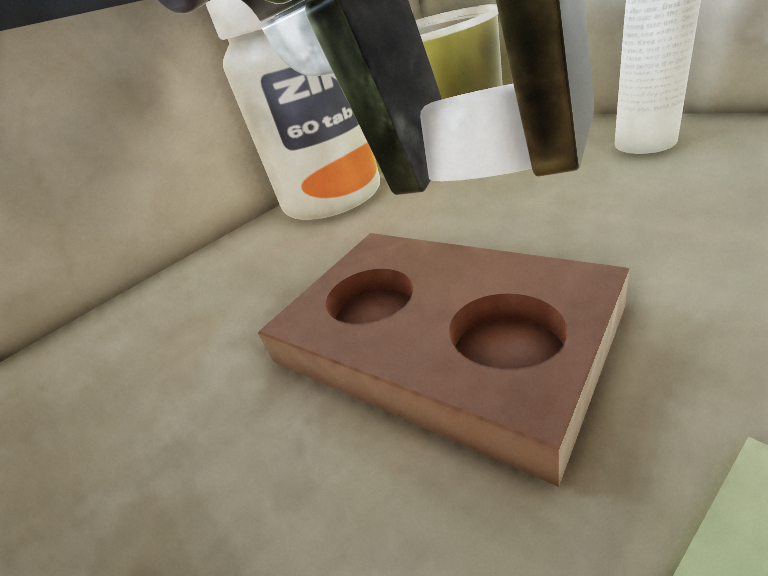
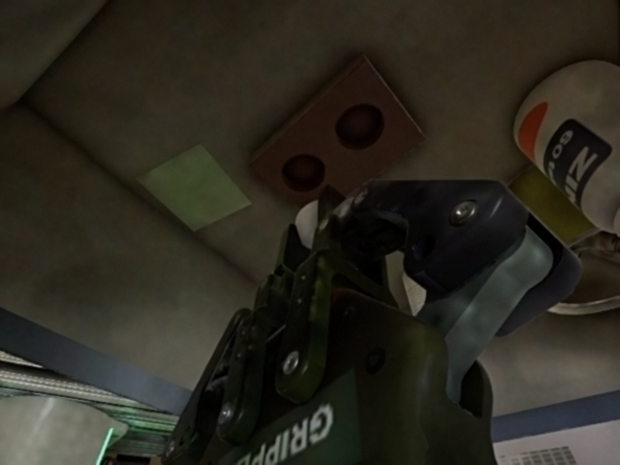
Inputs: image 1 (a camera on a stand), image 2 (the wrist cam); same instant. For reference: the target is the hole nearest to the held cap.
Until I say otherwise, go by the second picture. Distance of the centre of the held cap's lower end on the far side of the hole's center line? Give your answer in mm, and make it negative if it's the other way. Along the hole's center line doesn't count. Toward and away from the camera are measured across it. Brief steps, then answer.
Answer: The second picture: leading end at (318, 216), hole at (303, 173)
The first picture: leading end at (490, 168), hole at (505, 327)
Let g be the gap along the axis, d the offset away from the second picture's camera, and s the offset to the right in the second picture
s ≈ 7.5 mm
In the second picture it looks 21.6 mm out along the axis: 0.54 g + 0.84 d - 0.03 s = 21.6
In the first picture it looks -0.1 mm across the axis (right is positive): 0.92 d - 0.39 s = -0.1
Solving: g = 35.6 mm, d = 3.1 mm
Answer: +3.1

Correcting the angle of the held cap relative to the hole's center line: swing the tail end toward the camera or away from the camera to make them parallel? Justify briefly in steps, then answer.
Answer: Leading end at (318, 216)
10 mm back along its center line: (324, 230)
If it were straight, that would be at (319, 229)
The difference has a component of 1.5 px away from the camera
At about 1.5 px/mm, that's 1.5 / 1.5 = 1.0 mm
Its tail end leans asin(1.0 / 10) = 6° that way, so its leading end points toward the camera
Answer: toward

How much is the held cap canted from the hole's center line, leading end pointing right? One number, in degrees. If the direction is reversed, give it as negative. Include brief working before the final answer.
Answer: Leading end at (318, 216)
10 mm back along its center line: (324, 230)
If it were straight, that would be at (319, 229)
The difference has a component of 5.0 px right
At about 2.04 px/mm, that's 5.0 / 2.04 = 2.5 mm
Its tail end leans asin(2.5 / 10) = 14° that way, so its leading end points left
Answer: -14

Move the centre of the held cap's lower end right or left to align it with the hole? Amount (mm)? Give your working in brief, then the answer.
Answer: Leading end at (318, 216), hole at (303, 173)
Gap along the axis ≈ 35.5 mm
Pushed straight in, it lands at (316, 177)
Its miss has a component of 12.8 px right
Scale that way ≈ 1.71 px/mm
Offset = 12.8 / 1.71 = 7.5 mm
Answer: 7.5 mm left
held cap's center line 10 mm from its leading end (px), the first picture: (484, 115)
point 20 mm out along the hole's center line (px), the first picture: (498, 255)
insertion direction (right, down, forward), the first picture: [0.23, 0.79, 0.57]
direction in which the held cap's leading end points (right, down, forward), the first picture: [0.18, 0.92, 0.34]
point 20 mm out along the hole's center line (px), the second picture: (303, 194)
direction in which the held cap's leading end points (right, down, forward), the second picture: [-0.27, -0.72, 0.64]
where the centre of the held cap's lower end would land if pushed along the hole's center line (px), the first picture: (503, 305)
